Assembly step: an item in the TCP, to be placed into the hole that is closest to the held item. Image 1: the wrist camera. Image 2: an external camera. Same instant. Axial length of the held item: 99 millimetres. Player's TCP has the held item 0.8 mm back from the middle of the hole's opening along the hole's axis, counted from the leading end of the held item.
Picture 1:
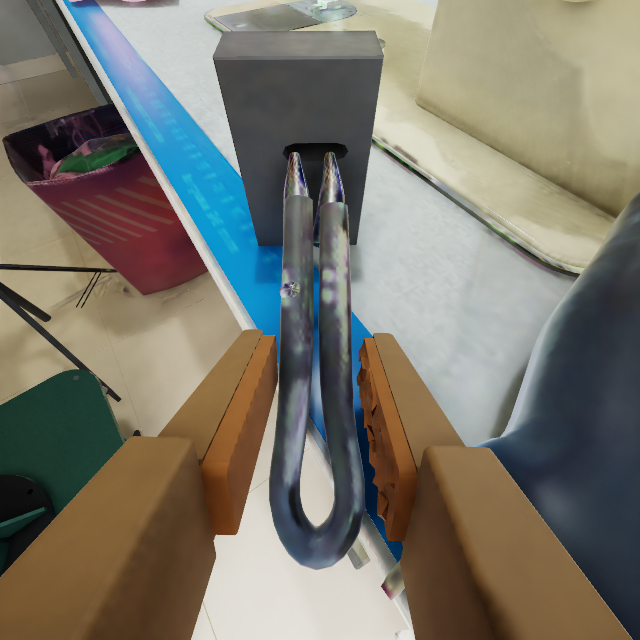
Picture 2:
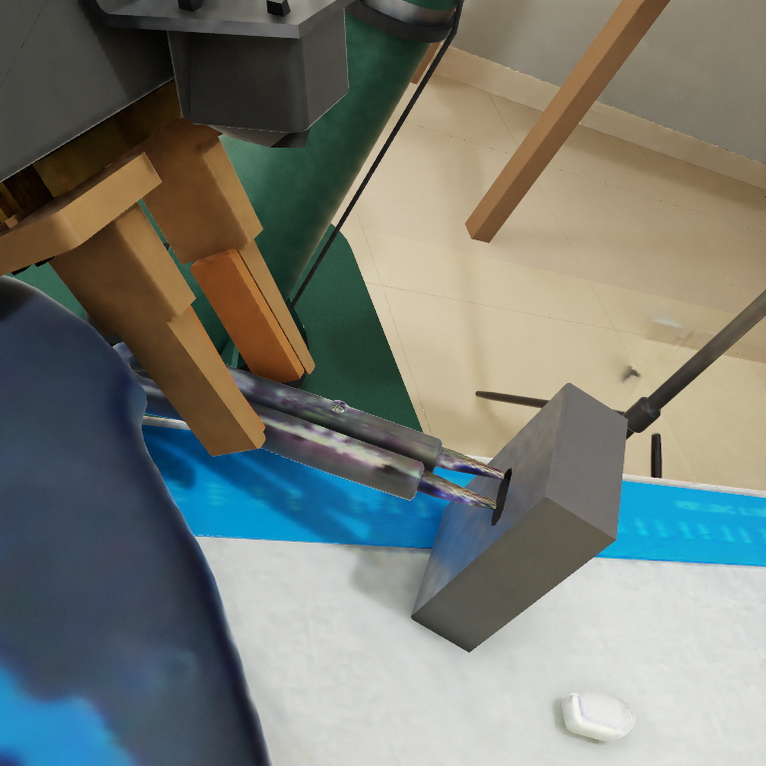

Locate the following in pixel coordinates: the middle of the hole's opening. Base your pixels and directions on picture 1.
(315, 152)
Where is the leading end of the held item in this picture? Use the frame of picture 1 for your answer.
(312, 152)
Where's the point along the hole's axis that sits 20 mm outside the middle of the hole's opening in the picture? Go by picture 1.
(316, 197)
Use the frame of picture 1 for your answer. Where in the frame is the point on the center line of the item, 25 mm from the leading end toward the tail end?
(312, 233)
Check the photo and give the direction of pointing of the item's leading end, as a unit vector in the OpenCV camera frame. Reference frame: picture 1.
[-0.01, -0.97, 0.23]
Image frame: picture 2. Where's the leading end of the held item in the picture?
(500, 491)
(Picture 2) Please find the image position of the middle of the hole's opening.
(501, 496)
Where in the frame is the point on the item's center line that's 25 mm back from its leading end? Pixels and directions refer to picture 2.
(397, 455)
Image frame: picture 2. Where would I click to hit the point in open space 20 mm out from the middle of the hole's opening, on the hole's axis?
(427, 451)
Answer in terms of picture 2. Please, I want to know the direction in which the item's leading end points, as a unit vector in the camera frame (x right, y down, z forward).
[0.94, 0.32, -0.11]
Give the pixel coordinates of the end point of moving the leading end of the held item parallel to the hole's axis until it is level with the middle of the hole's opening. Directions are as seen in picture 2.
(503, 492)
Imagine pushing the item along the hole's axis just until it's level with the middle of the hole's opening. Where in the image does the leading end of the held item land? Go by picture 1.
(312, 151)
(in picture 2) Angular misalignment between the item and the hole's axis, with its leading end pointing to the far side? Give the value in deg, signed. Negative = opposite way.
-13
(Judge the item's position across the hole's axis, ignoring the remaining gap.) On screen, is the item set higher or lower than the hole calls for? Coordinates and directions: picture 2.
higher
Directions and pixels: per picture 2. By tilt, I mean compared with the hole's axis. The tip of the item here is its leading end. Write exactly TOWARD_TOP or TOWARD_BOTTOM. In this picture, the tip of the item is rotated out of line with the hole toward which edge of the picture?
TOWARD_TOP
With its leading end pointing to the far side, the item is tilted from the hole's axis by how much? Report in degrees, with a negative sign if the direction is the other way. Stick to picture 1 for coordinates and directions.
-18
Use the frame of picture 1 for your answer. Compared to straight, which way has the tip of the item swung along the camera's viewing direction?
Toward the camera
